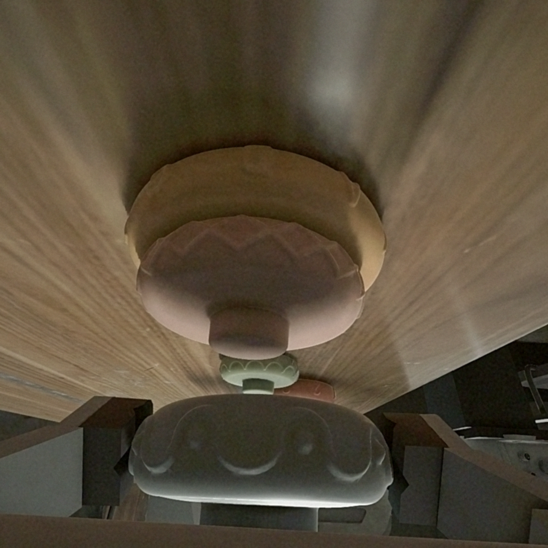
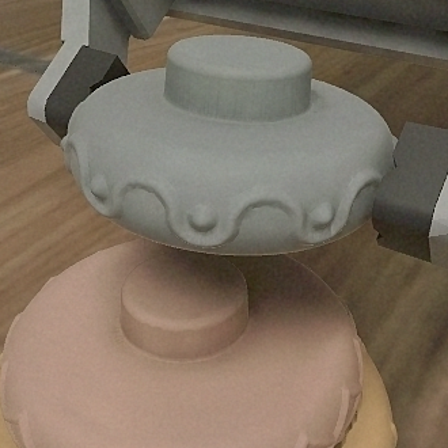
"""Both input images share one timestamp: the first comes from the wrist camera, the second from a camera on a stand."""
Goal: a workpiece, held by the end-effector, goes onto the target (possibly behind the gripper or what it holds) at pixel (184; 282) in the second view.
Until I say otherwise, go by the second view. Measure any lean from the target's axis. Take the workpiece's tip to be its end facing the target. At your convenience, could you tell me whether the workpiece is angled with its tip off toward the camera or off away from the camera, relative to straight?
Toward
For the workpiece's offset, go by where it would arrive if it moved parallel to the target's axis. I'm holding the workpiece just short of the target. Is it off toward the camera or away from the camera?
It's off away from the camera.
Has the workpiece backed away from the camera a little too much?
Yes
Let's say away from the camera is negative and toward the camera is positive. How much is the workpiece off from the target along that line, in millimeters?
-2.3 mm
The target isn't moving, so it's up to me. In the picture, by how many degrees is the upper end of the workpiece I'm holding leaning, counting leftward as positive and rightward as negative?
-3°
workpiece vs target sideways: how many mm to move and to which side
9.3 mm, left
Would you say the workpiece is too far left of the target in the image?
No
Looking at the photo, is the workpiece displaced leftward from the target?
No
